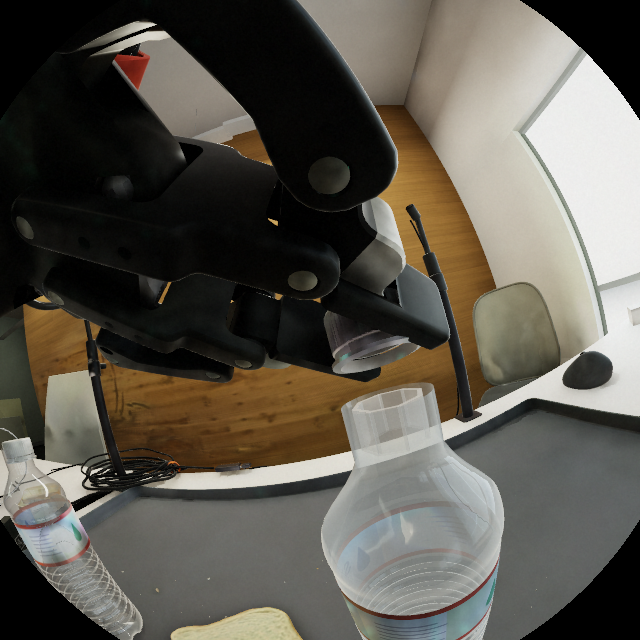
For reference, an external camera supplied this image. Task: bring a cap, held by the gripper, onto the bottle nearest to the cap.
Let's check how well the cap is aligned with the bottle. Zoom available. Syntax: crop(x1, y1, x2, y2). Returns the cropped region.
crop(290, 290, 470, 470)
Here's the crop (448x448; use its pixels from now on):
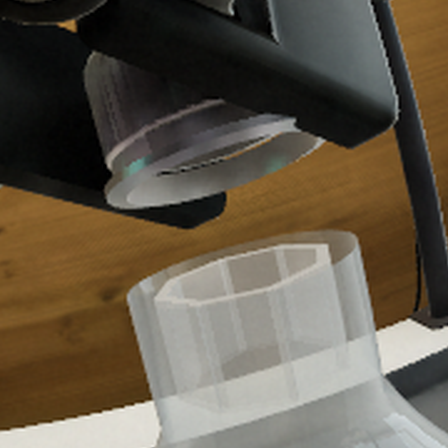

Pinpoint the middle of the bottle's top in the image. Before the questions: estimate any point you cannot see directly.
(243, 271)

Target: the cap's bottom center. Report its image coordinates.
(224, 172)

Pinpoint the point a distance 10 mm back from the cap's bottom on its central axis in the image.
(198, 93)

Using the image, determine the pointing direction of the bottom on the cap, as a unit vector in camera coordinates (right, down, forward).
[0.23, 0.88, -0.40]

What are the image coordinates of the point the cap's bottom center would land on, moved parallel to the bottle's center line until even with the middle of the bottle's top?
(247, 270)

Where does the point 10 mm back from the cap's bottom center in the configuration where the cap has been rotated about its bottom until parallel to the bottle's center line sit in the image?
(201, 87)

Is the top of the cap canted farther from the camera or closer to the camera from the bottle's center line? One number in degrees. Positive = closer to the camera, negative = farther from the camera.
-16

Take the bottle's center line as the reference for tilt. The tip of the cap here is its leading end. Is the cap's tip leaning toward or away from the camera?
It's leaning toward the camera.
